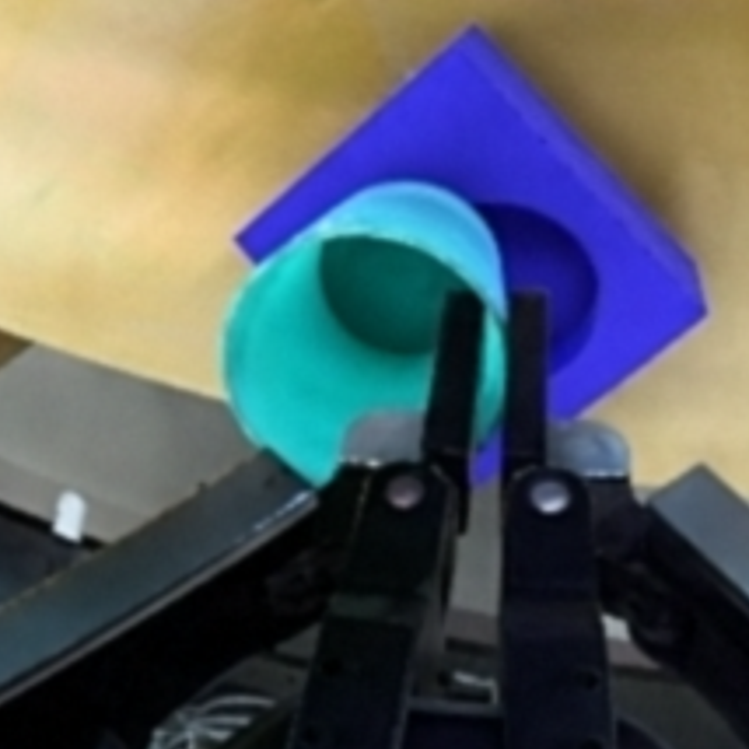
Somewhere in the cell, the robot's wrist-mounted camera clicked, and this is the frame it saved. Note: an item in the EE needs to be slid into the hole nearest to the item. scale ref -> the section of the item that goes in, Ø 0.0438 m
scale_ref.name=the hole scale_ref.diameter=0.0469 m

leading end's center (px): [407, 270]
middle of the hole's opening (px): [496, 299]
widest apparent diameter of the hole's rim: 205 px
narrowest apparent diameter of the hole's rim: 185 px
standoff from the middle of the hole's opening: 4 mm
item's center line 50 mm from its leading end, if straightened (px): [356, 363]
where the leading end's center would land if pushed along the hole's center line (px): [410, 265]
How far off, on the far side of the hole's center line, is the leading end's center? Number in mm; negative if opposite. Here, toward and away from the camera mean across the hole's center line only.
0
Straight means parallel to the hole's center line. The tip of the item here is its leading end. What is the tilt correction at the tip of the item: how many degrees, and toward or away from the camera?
7° toward the camera
